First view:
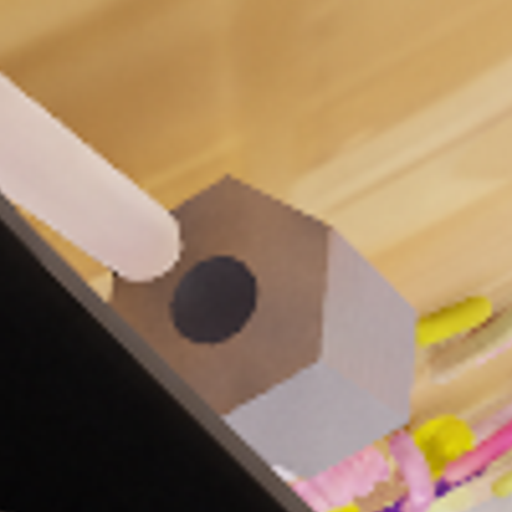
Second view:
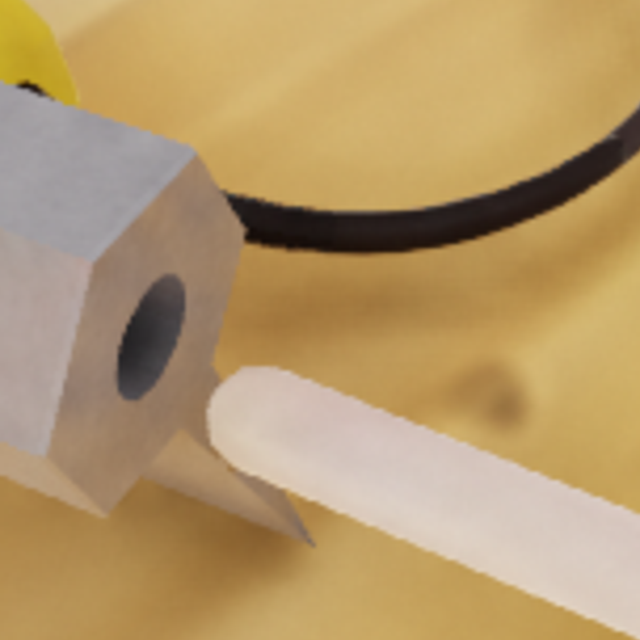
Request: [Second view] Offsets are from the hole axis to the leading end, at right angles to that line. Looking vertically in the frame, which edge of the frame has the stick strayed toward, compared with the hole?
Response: The bottom edge
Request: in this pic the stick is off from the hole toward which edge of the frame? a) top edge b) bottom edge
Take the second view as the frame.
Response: b
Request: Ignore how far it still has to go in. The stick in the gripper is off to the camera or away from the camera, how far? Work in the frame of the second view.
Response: Away from the camera, 6.2 mm.
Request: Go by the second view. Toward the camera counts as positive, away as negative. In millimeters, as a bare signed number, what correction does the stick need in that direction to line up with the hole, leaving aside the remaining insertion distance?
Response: 6.2
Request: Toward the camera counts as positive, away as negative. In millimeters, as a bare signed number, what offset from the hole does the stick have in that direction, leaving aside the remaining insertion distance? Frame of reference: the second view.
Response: -6.2
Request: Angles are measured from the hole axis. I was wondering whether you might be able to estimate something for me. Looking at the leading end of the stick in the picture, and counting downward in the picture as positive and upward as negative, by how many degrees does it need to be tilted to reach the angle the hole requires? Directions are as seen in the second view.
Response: +2°
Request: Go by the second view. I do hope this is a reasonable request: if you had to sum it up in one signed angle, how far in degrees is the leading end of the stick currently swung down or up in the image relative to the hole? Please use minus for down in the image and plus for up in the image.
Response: +2°
